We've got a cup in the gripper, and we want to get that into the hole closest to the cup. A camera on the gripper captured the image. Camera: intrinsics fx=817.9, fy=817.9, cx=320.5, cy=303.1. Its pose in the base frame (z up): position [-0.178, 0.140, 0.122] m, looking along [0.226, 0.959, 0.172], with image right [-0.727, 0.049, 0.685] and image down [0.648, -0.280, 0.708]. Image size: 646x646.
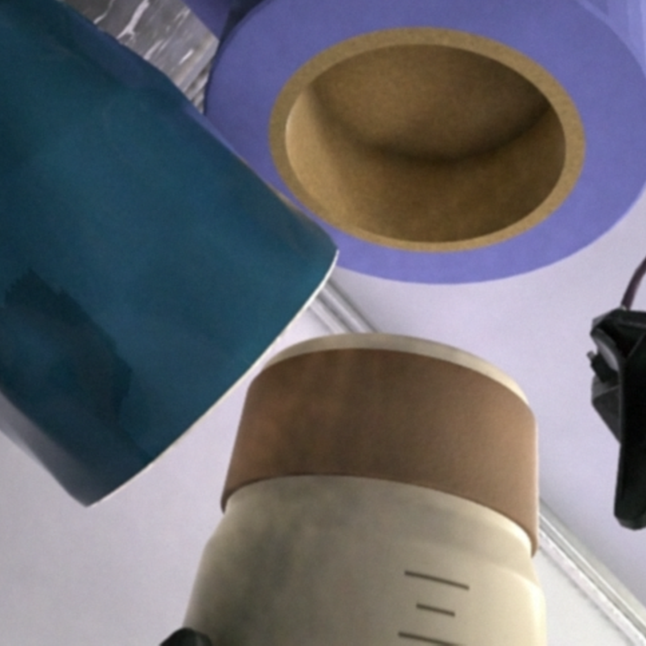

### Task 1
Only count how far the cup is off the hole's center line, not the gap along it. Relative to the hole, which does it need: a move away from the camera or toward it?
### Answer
toward
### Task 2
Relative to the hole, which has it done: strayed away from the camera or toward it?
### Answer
away
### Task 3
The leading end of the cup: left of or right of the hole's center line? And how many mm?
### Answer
Left, 0.4 mm
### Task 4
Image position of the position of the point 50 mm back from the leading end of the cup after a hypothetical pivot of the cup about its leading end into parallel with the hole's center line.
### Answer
(364, 614)
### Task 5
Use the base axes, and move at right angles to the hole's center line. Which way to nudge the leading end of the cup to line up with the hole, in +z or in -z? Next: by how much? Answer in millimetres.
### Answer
-z, 11.4 mm
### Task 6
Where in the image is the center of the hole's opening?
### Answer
(421, 157)
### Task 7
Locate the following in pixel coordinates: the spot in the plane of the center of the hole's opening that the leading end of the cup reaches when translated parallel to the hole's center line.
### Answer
(413, 210)
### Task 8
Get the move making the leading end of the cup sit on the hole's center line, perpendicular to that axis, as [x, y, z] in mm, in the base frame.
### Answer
[-11.7, -13.9, -11.4]
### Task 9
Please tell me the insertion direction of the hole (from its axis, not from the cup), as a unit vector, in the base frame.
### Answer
[-0.53, 0.76, -0.39]
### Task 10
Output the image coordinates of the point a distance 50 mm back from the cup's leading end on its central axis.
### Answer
(365, 615)
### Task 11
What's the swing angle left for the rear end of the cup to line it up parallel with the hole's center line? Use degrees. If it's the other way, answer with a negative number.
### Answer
0
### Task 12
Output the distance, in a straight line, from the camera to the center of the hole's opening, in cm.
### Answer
21.4 cm
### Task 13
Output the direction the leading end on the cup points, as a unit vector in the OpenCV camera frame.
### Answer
[0.15, -0.84, 0.53]
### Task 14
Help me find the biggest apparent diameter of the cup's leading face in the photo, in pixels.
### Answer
271 px
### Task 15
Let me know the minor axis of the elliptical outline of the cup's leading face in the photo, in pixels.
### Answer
120 px
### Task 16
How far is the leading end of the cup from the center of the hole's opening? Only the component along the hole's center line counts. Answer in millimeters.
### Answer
58.5 mm
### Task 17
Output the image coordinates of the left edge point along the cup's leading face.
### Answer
(259, 381)
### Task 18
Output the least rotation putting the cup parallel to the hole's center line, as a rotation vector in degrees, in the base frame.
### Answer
[1, 0, 0]
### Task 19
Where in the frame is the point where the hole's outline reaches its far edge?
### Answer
(411, 241)
